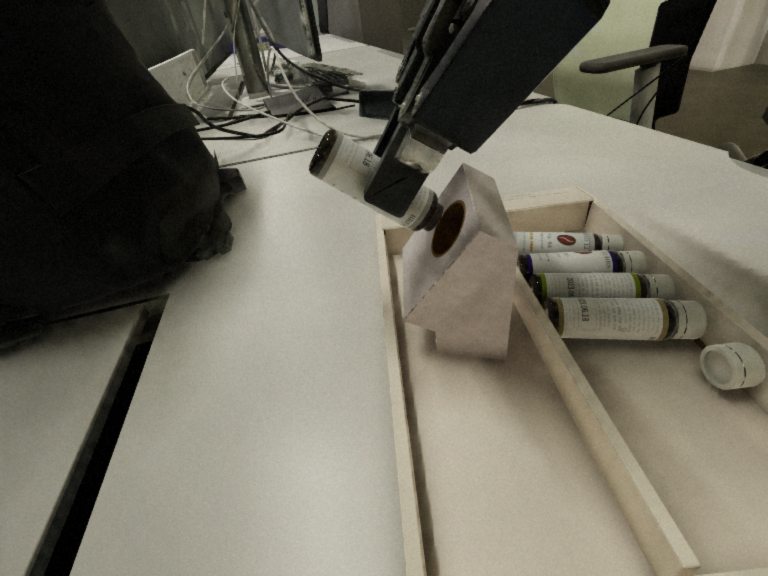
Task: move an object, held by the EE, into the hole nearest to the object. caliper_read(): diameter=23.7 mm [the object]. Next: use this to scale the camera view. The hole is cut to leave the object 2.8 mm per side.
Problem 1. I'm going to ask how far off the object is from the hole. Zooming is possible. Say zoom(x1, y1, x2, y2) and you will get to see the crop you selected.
zoom(240, 70, 460, 290)
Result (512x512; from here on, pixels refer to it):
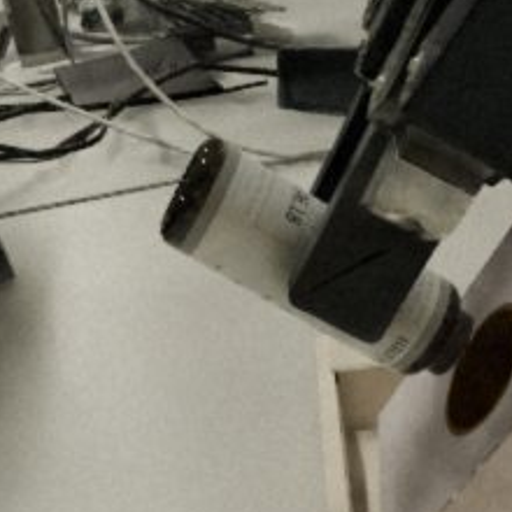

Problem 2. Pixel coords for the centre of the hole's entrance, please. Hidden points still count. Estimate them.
(482, 369)

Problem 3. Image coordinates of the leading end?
(451, 344)

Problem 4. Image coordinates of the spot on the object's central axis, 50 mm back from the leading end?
(262, 233)

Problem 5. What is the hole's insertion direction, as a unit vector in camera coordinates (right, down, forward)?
[0.89, 0.33, 0.31]

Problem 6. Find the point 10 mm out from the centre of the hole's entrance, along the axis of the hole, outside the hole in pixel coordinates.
(445, 353)

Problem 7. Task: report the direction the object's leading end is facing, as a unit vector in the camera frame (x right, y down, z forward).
[0.84, 0.40, 0.36]

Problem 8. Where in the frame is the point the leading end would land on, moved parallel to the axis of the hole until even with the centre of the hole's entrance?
(477, 356)

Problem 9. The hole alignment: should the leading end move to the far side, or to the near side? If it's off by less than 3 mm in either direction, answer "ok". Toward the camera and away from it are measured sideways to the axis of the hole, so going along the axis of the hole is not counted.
Near side

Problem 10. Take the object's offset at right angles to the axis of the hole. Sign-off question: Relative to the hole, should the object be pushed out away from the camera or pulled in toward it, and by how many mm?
In toward the camera, 6.4 mm

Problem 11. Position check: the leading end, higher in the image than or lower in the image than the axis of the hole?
Higher

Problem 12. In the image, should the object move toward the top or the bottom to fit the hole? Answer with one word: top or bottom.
bottom

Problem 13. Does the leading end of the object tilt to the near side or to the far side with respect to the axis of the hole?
Far side
